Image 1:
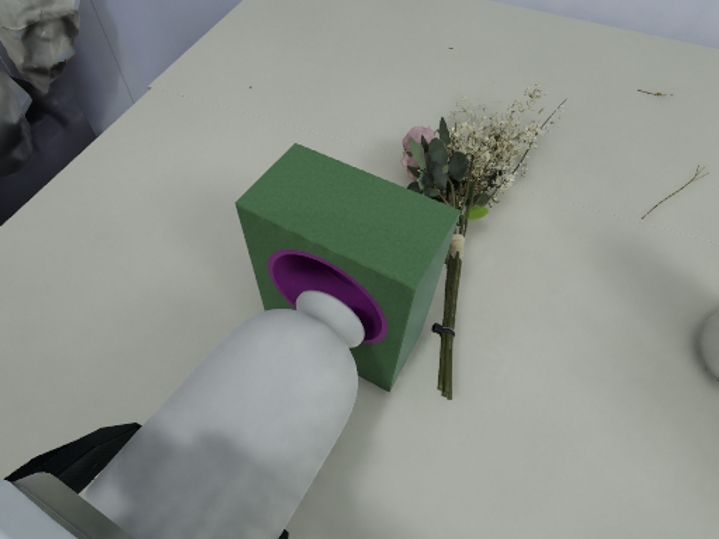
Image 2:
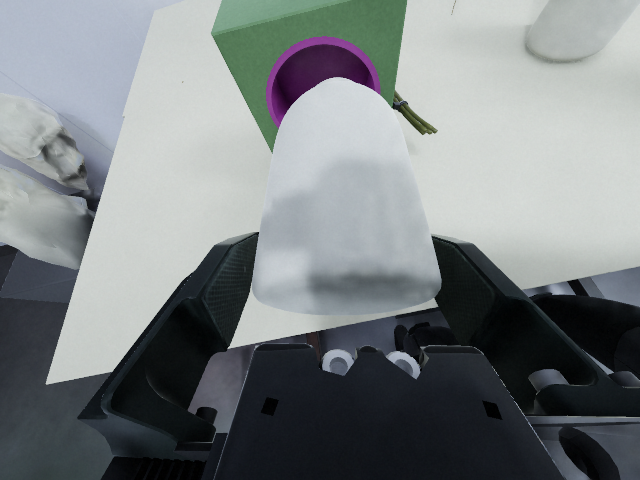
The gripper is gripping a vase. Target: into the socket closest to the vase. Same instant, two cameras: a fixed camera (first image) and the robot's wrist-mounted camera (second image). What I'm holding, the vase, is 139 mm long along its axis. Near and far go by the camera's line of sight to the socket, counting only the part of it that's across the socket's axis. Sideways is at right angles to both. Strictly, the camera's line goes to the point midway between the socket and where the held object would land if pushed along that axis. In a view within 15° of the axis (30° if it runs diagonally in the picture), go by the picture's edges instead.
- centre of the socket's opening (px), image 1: x=325, y=300
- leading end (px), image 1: x=330, y=318
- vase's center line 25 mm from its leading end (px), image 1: x=307, y=349
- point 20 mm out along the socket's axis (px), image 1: x=307, y=325
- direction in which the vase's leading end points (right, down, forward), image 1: [0.49, -0.64, 0.59]
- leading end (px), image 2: x=335, y=112
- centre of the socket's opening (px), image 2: x=323, y=106
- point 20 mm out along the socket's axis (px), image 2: x=323, y=124
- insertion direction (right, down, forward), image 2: [-0.01, -0.92, 0.38]
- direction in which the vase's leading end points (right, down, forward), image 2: [0.01, -0.88, 0.47]
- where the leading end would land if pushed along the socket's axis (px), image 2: x=335, y=104
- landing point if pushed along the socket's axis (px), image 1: x=338, y=306
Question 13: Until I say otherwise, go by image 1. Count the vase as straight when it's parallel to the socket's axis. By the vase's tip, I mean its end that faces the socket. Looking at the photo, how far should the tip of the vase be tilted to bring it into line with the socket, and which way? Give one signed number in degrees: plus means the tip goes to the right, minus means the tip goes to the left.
-2.1°
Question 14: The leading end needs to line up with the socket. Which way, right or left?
left
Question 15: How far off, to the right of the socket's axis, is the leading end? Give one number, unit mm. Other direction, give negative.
9
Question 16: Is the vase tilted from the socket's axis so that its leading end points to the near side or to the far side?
far side
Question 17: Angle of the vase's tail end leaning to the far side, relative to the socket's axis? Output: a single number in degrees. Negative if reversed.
-5.3
